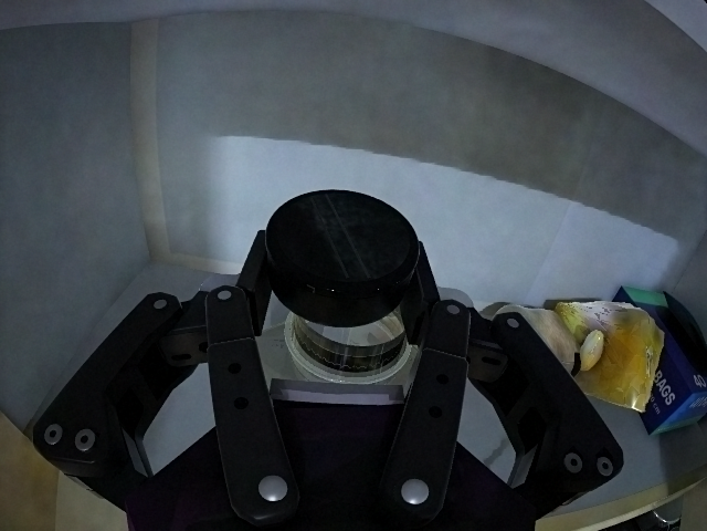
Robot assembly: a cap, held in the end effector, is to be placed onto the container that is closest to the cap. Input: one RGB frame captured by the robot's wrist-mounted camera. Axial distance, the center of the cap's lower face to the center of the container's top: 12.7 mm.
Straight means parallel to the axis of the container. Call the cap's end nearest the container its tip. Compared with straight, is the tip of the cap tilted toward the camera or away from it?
The tip is tilted 11° away from the camera.

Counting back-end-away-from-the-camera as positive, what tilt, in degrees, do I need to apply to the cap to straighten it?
11 degrees

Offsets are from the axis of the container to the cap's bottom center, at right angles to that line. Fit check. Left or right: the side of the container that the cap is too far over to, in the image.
Left

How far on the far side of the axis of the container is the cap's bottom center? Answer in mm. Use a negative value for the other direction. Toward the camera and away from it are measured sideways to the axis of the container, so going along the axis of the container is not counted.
3.5

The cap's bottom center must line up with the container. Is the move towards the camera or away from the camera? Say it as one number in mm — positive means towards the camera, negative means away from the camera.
3.5

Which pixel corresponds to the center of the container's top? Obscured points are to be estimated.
(354, 303)

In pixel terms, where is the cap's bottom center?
(338, 269)

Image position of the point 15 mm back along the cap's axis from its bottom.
(342, 240)

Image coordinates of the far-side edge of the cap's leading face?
(347, 225)

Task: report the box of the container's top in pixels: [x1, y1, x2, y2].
[293, 268, 413, 349]

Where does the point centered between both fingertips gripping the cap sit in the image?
(339, 251)

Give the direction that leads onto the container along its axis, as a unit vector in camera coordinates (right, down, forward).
[-0.14, 0.82, 0.56]

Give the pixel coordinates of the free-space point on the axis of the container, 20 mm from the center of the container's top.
(362, 262)

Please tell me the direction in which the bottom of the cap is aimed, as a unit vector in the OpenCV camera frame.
[-0.14, 0.69, 0.71]

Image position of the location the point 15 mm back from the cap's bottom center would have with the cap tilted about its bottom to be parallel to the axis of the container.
(343, 235)
